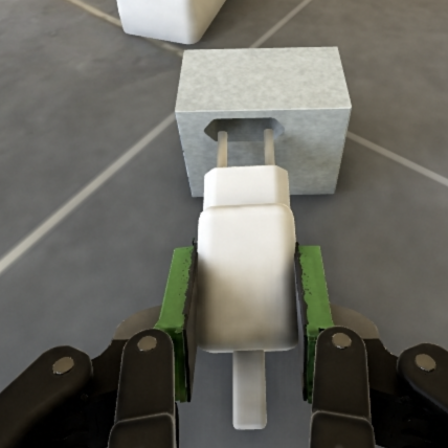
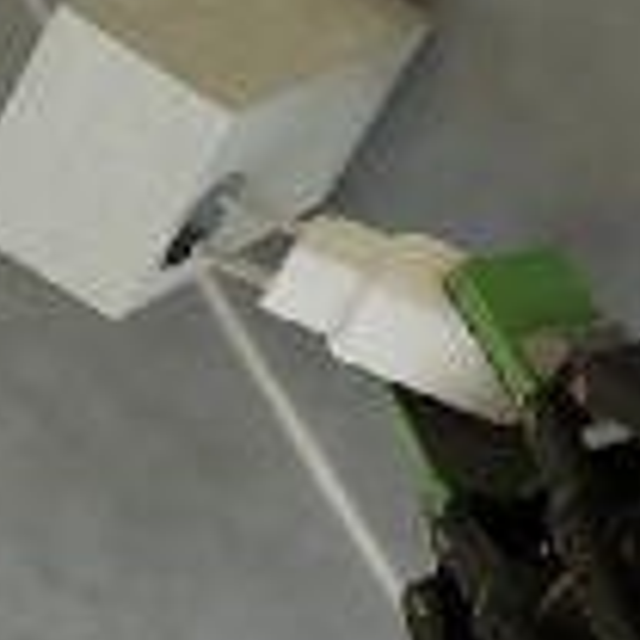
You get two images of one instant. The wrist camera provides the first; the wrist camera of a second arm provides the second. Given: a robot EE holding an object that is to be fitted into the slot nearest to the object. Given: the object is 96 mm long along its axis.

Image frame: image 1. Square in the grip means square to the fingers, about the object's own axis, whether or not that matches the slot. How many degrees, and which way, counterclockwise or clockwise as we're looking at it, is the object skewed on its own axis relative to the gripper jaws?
3.1 degrees counterclockwise

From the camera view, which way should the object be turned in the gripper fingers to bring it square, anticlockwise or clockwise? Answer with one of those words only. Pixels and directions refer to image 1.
clockwise

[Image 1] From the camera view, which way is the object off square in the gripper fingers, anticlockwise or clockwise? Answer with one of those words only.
anticlockwise

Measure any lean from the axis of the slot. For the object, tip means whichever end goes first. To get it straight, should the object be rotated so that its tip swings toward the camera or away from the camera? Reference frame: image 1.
Away from the camera

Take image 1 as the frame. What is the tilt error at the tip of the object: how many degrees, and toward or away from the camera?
12.7° toward the camera
